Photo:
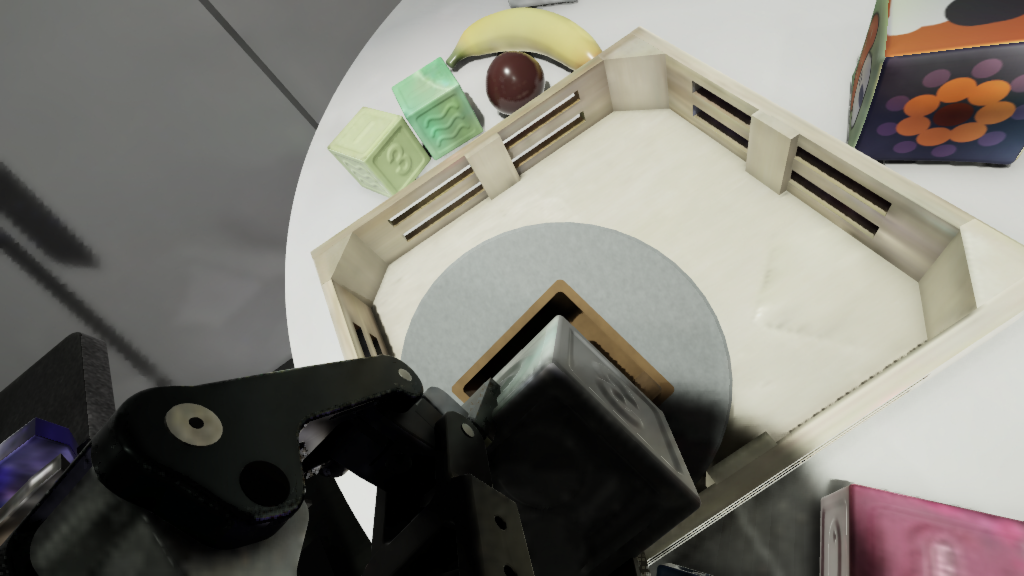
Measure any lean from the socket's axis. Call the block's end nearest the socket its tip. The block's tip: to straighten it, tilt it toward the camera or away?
Away, by 2°.

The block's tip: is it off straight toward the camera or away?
Toward, by 2°.

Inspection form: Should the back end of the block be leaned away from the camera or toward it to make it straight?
The back end should be leaned 2° toward the camera.

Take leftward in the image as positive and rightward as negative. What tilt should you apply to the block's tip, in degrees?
2°

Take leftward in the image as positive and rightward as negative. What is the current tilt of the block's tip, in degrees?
-2°

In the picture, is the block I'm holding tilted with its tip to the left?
No

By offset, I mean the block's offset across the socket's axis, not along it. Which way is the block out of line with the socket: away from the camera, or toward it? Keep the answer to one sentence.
It is out of line away from the camera.

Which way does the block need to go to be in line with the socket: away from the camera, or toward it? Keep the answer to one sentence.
It needs to go toward the camera.
